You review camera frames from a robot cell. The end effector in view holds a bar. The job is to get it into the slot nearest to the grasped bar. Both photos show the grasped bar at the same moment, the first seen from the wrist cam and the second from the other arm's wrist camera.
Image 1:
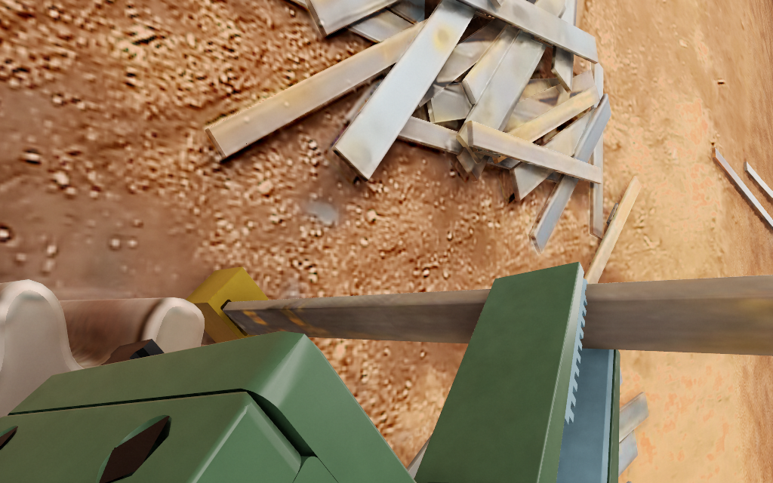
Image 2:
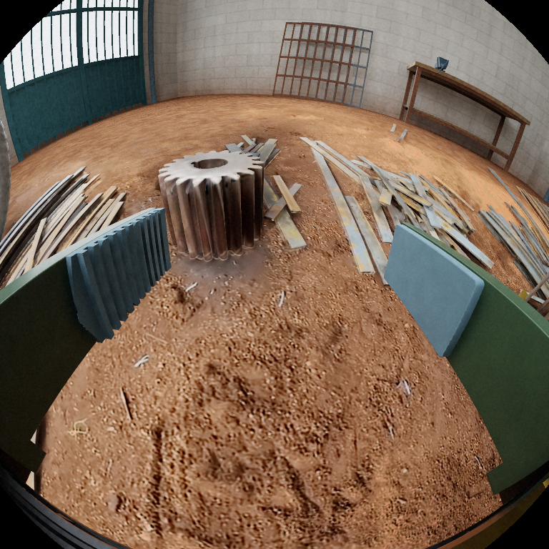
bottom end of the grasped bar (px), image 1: (239, 318)
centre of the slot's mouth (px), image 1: (237, 317)
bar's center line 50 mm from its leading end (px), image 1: (295, 318)
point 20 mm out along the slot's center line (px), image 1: (258, 317)
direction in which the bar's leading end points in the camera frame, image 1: [-0.70, 0.11, 0.70]
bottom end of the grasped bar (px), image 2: (526, 299)
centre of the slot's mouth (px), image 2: (525, 300)
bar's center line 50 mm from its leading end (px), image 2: (538, 286)
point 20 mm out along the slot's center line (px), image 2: (530, 295)
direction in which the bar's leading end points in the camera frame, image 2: [-0.06, 0.66, 0.75]
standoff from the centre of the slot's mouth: 2 mm
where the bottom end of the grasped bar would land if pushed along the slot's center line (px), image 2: (525, 300)
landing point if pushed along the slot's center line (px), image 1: (238, 318)
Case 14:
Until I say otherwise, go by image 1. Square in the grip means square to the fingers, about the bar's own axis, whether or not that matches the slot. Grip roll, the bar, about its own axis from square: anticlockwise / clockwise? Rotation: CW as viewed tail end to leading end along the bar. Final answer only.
anticlockwise
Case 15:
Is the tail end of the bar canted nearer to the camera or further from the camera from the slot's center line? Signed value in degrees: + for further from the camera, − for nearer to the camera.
-1
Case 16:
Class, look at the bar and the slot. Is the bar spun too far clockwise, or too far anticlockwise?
anticlockwise
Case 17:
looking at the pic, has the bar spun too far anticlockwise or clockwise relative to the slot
anticlockwise
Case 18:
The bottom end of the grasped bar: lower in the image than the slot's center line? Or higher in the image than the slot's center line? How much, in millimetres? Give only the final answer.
0 mm
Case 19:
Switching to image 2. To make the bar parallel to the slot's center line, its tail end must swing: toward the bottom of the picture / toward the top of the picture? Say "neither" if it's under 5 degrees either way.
neither
